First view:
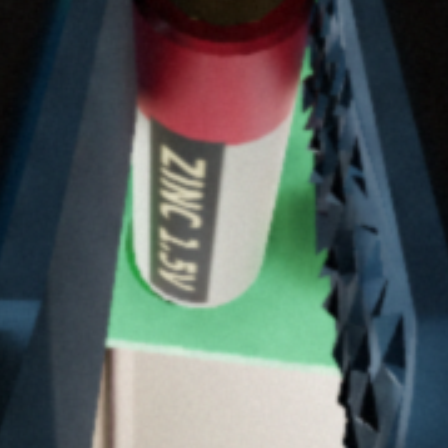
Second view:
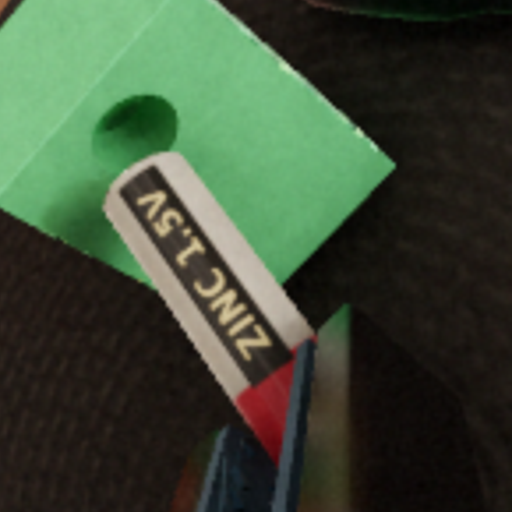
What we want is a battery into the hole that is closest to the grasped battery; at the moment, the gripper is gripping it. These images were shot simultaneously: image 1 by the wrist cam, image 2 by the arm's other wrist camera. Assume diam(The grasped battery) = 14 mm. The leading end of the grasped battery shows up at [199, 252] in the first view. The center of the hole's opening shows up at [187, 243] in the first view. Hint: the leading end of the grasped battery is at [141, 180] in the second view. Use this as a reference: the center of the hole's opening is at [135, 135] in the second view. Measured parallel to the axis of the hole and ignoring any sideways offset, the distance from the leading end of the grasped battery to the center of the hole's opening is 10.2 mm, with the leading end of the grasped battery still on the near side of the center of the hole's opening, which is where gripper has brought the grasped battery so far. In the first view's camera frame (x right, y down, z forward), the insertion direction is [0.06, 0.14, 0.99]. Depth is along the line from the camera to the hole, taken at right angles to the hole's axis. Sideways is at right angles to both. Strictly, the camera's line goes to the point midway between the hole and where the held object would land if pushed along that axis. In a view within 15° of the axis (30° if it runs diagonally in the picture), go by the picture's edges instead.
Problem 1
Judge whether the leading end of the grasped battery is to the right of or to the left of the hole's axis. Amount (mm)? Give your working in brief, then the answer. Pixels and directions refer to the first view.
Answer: Leading end at [199, 252], hole at [187, 243]
Gap along the axis ≈ 10.2 mm
Pushed straight in, it lands at [208, 263]
Its miss has a component of 21.5 px to the right
Scale that way ≈ 8.45 px/mm
Offset = 21.5 / 8.45 = 2.5 mm
So: right, 2.5 mm
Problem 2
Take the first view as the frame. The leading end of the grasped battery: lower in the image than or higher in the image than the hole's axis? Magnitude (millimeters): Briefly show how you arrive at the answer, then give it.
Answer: Leading end at [199, 252], hole at [187, 243]
Gap along the axis ≈ 10.2 mm
Pushed straight in, it lands at [208, 263]
Its miss has a component of 20.3 px toward the bottom of the picture
Scale that way ≈ 8.42 px/mm
Offset = 20.3 / 8.42 = 2.4 mm
So: lower, 2.4 mm
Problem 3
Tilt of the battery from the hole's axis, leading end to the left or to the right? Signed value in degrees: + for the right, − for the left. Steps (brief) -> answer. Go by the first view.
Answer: Leading end at [199, 252]
30 mm back along its center line: [212, 108]
If it were straight, that would be at [160, 206]
The difference has a component of 48.6 px to the right
At about 11.53 px/mm, that's 48.6 / 11.53 = 4.2 mm
Its rear end leans asin(4.2 / 30) = 8° that way, so its leading end points to the left
So: -8
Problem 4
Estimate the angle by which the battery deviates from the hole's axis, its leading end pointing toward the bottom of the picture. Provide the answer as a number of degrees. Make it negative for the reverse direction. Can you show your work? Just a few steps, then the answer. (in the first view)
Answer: Leading end at [199, 252]
30 mm back along its center line: [212, 108]
If it were straight, that would be at [160, 206]
The difference has a component of 101.4 px toward the top of the picture
At about 11.37 px/mm, that's 101.4 / 11.37 = 8.9 mm
Its rear end leans asin(8.9 / 30) = 17° that way, so its leading end points toward the bottom of the picture
So: 17
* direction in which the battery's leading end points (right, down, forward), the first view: [-0.09, 0.43, 0.90]
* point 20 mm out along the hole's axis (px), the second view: [192, 210]
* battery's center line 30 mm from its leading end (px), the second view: [256, 342]
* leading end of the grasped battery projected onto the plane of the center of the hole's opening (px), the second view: [114, 143]
